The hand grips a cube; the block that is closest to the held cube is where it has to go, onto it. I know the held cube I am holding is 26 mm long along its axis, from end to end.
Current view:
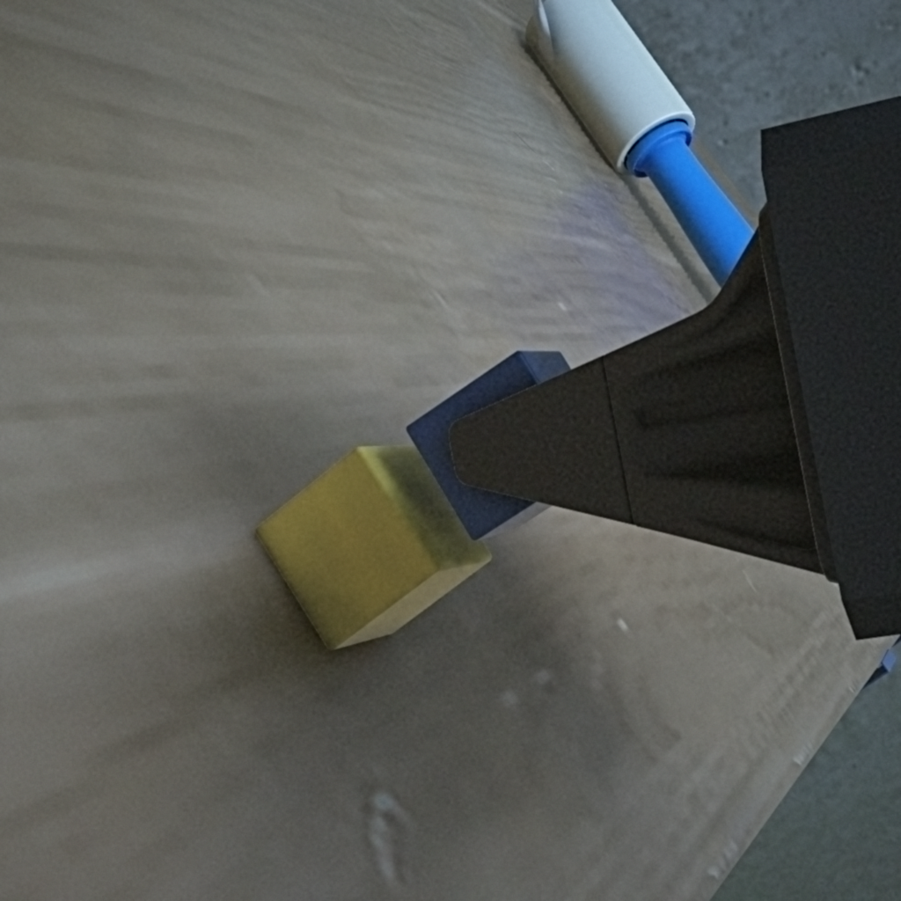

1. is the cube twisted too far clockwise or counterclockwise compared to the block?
counterclockwise

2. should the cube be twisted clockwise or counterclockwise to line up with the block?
clockwise

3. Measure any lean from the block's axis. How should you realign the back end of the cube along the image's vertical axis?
Tilt it up

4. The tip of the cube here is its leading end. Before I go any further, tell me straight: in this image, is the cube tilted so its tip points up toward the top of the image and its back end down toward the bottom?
Yes

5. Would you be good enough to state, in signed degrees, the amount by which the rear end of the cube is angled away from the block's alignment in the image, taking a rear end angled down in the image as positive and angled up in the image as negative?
+4°
